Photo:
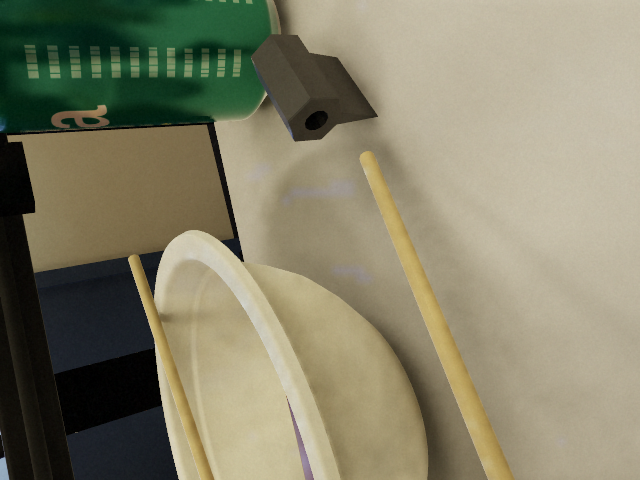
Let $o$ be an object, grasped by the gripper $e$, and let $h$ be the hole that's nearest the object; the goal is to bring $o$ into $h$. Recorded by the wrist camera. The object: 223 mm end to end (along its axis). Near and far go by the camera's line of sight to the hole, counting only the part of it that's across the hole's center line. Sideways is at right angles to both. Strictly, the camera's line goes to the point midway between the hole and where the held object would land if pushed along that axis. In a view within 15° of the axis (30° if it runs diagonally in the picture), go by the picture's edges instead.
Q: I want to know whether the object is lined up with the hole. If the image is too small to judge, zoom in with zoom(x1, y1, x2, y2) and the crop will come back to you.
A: zoom(280, 80, 440, 240)
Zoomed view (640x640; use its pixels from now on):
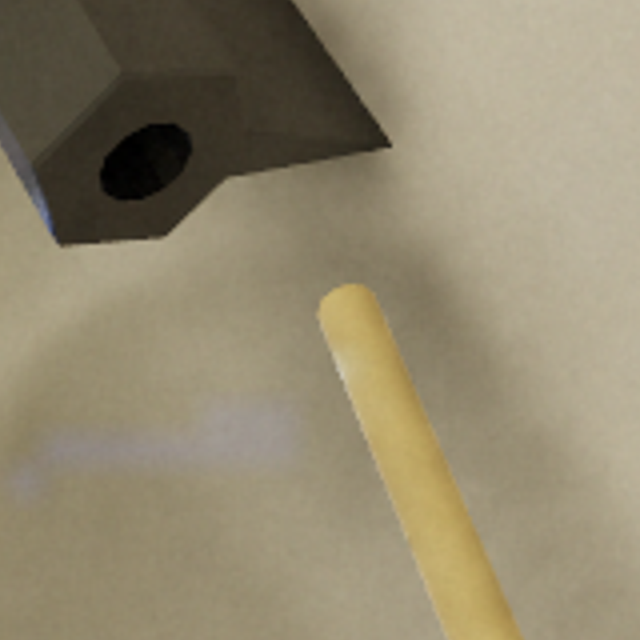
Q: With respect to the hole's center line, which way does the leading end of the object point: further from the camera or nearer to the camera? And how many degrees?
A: 15.2° further
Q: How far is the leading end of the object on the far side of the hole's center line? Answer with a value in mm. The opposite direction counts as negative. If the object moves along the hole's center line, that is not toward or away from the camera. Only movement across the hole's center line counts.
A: 5.9
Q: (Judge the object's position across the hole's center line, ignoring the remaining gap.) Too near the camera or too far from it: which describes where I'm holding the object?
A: Too far from it.
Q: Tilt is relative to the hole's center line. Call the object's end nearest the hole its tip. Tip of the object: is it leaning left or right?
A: Right.
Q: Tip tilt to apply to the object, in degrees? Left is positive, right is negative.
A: +7.2°
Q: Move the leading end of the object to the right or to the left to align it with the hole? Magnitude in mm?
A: 6.9 mm left
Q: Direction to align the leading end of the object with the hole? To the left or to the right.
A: left
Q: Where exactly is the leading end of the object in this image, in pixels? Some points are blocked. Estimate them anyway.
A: (345, 304)
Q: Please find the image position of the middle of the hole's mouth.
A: (146, 162)
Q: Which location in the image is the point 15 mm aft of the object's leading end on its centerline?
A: (401, 439)
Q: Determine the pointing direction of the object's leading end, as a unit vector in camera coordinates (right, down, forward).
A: [-0.21, -0.73, 0.65]
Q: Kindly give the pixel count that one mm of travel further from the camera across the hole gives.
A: 8.3
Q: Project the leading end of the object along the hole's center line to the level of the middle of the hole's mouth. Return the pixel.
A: (247, 152)
